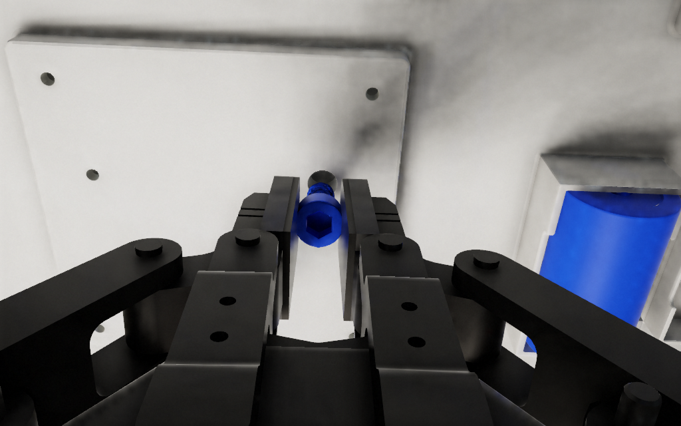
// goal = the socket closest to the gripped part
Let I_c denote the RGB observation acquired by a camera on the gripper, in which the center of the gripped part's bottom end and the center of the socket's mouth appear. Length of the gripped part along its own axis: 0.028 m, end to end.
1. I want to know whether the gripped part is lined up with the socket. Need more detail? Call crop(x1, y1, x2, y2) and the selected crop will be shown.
crop(260, 120, 400, 260)
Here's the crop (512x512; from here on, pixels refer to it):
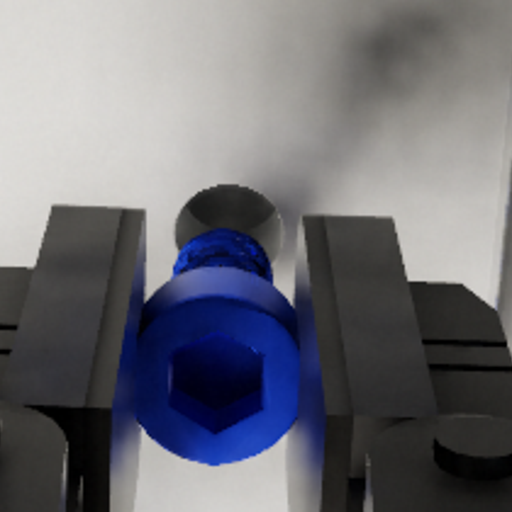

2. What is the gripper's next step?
Tilt the gripped part's back end 13 deg farther from the camera, pivoting on its leading end. Move the gripped part 2.2 mm closer to the camera. Then slide it straight in.
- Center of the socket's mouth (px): (229, 234)
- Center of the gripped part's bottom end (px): (222, 274)
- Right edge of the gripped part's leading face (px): (272, 277)
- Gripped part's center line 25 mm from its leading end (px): (216, 368)
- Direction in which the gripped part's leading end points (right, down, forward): [-0.01, -0.30, 0.95]
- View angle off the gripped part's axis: 16 deg
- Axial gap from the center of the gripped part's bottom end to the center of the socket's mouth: 3.1 mm
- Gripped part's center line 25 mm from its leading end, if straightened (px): (213, 439)
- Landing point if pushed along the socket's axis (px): (223, 257)
